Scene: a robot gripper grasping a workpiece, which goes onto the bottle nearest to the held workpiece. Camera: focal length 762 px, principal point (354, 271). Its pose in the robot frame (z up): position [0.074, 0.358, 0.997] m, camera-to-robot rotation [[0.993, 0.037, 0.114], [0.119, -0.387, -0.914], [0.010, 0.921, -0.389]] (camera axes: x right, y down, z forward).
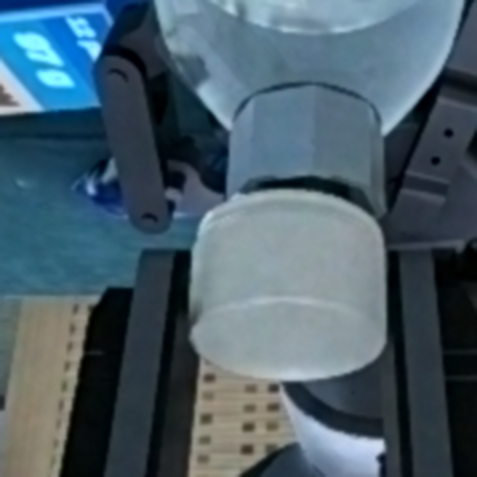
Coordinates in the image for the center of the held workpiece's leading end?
(291, 240)
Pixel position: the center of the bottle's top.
(306, 210)
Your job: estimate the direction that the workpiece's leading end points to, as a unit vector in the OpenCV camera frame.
[-0.01, -0.87, 0.48]
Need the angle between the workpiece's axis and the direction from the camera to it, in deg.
59°
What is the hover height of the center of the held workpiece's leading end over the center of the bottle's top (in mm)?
4 mm
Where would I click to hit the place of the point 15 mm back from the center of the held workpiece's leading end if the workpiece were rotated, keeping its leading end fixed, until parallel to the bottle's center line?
(289, 327)
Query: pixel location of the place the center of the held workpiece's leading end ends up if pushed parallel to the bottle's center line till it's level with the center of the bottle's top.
(291, 220)
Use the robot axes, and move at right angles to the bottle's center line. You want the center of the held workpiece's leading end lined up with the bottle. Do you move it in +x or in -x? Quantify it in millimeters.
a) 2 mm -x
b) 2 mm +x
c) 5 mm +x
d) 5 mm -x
b
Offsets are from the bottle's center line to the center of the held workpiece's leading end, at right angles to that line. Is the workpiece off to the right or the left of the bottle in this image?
The left
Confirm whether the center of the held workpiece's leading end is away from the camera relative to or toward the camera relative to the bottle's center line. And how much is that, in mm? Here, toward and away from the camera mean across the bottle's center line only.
away, 4 mm
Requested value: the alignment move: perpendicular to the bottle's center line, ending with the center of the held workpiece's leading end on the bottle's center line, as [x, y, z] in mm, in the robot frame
[2.2, 3.7, 0.0]
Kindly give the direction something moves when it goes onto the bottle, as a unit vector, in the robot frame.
[0.00, 0.00, -1.00]
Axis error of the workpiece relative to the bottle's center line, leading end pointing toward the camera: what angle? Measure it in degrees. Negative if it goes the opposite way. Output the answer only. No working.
-6
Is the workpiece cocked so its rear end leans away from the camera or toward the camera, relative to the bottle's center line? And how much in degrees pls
toward, 6°
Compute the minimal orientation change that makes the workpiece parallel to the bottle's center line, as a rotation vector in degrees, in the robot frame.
[6, 1, 0]
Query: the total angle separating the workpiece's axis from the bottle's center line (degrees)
6°
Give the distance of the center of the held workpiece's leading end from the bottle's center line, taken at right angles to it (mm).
4 mm
